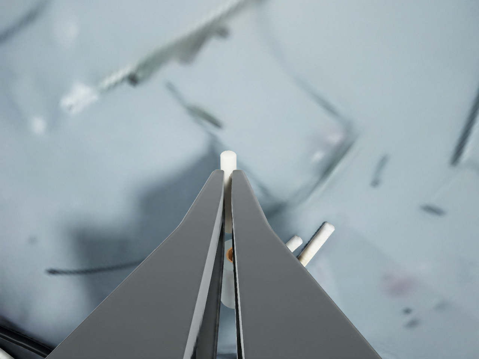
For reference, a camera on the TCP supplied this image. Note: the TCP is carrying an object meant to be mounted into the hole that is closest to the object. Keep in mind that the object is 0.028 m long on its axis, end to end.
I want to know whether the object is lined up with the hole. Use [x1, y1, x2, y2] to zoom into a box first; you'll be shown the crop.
[150, 150, 320, 320]
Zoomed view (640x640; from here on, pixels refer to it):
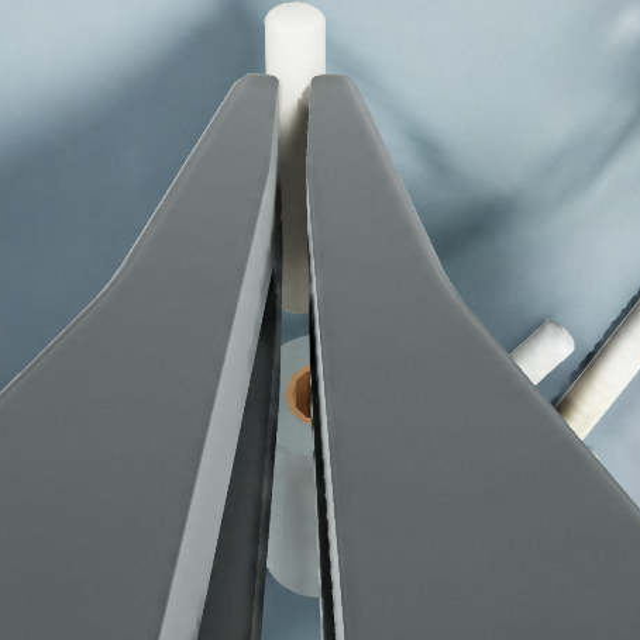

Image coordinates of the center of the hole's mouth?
(321, 394)

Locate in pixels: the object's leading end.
(299, 300)

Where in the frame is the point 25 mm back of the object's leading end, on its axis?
(295, 47)

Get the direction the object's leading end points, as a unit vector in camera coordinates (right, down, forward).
[0.00, 0.84, 0.54]

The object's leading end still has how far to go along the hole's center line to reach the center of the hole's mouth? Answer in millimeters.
23 mm

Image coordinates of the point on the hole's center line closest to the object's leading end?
(323, 272)

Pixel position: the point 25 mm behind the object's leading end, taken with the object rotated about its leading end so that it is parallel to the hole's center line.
(297, 123)

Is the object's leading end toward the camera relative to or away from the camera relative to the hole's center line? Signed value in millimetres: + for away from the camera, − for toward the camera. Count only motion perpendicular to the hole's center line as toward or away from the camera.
-3

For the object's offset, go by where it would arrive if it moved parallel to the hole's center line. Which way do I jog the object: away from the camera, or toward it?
away

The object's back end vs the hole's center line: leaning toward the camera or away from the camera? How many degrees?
away, 20°

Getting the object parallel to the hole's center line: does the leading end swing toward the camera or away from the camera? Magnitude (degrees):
away, 20°
